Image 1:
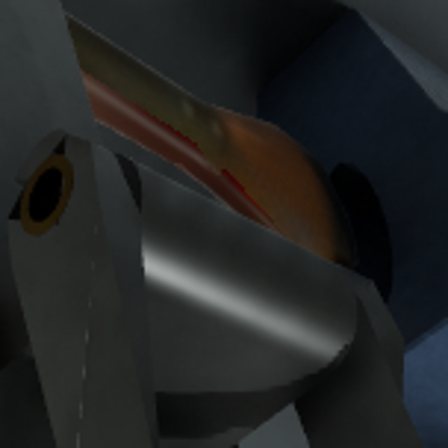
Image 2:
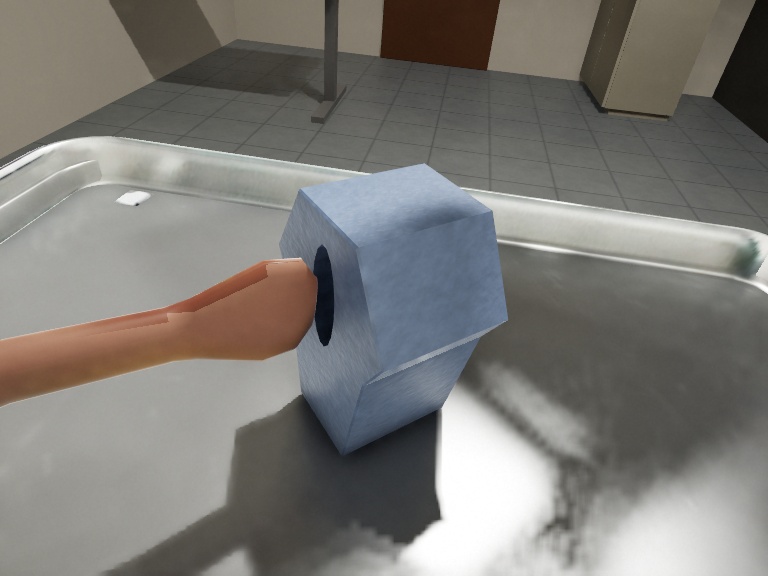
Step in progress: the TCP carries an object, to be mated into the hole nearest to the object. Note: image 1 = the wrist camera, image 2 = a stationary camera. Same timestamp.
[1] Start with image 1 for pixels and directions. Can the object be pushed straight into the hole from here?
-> Not yet. Tilt the object's back end 5.2° to the far side, pivoting on its leading end. Then push it straight in.
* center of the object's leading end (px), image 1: (342, 226)
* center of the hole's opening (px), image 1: (356, 232)
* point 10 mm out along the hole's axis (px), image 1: (313, 204)
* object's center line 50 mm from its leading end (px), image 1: (121, 92)
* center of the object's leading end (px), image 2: (313, 302)
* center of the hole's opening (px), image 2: (323, 299)
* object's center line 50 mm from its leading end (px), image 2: (109, 348)
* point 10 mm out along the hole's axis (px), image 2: (289, 309)
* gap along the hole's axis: 3 mm
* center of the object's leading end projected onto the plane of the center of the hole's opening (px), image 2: (323, 299)
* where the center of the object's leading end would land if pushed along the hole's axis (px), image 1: (355, 234)
